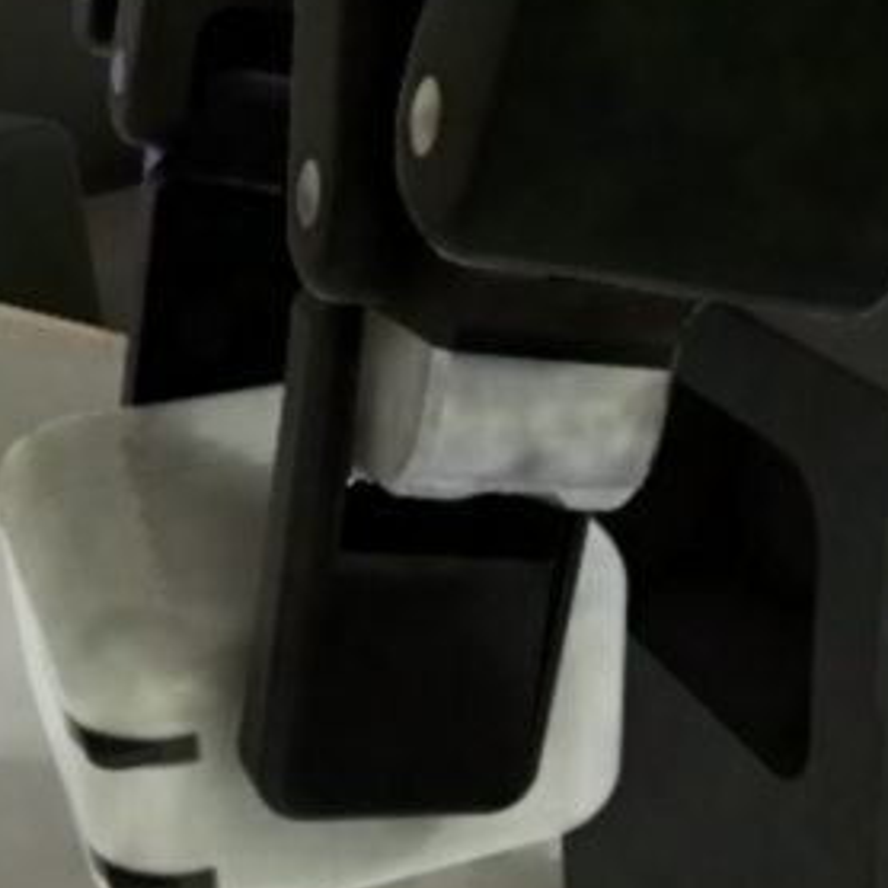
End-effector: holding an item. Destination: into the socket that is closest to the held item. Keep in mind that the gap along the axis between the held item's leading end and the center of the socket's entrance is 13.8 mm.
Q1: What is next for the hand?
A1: Turn the item 5 degrees counterclockwise, as seen from its back end. Then guide it straight in.

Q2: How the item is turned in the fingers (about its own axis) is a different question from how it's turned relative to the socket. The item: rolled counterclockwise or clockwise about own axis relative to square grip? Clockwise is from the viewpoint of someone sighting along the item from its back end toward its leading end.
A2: Clockwise

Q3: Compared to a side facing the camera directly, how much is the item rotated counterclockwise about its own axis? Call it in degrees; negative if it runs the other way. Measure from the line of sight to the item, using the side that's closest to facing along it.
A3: -33
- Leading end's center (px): [546, 572]
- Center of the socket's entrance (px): [681, 540]
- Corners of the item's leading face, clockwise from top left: [467, 364], [644, 551], [633, 801], [472, 588]
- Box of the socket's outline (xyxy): [572, 309, 820, 806]
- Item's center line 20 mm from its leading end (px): [335, 616]
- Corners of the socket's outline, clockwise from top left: [572, 309], [820, 474], [807, 806], [582, 587]
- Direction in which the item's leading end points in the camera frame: [0.91, -0.21, 0.34]
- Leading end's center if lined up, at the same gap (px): [546, 571]
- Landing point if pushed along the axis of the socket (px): [681, 541]
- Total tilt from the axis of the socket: 1 degree
